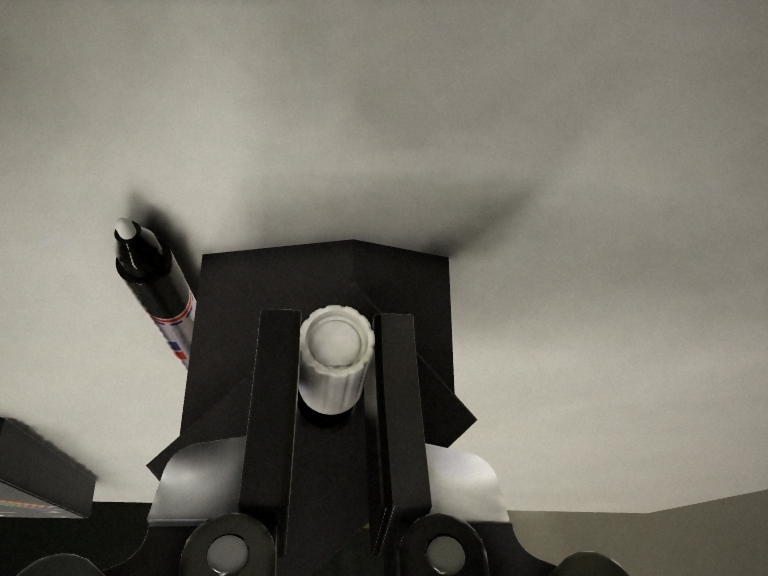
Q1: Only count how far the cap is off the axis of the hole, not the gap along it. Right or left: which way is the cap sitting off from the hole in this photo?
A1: right
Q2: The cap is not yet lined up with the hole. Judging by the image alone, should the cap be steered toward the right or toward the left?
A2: Toward the left
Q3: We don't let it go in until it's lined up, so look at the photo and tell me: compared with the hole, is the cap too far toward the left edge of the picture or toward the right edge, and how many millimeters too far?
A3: Toward the right edge, 2 mm
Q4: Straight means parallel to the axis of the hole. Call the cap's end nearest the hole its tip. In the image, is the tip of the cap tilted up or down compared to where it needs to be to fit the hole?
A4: down
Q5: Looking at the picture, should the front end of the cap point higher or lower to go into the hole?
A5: higher
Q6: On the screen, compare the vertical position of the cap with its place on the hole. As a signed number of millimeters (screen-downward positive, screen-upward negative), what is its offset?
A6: -5 mm
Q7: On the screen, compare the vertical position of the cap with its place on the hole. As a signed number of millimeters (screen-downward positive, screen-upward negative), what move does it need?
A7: +5 mm
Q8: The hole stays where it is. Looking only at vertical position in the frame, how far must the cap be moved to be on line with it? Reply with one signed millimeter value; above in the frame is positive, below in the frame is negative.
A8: -5 mm
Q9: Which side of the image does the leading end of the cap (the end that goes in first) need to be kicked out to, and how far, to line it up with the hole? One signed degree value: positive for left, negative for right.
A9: -3°
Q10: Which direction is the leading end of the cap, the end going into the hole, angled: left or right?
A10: left
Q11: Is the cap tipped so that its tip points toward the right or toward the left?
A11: Its tip points toward the left.
